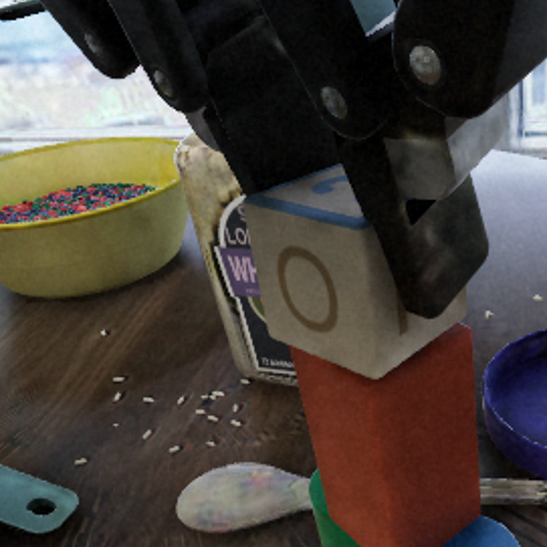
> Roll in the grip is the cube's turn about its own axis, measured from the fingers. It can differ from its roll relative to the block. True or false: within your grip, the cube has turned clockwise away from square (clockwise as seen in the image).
False
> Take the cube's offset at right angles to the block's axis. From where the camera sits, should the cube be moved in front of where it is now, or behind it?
behind
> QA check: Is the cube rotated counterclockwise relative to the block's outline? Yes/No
Yes
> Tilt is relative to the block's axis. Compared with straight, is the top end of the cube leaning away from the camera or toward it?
Away
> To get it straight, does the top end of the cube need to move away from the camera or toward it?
Toward
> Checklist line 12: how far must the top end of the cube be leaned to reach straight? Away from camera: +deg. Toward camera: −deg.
-2°
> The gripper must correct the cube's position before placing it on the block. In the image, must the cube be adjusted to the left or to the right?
To the right
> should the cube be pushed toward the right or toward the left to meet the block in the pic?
toward the right
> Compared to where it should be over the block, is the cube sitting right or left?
left
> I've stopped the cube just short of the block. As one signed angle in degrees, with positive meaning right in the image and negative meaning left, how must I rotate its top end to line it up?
-2°
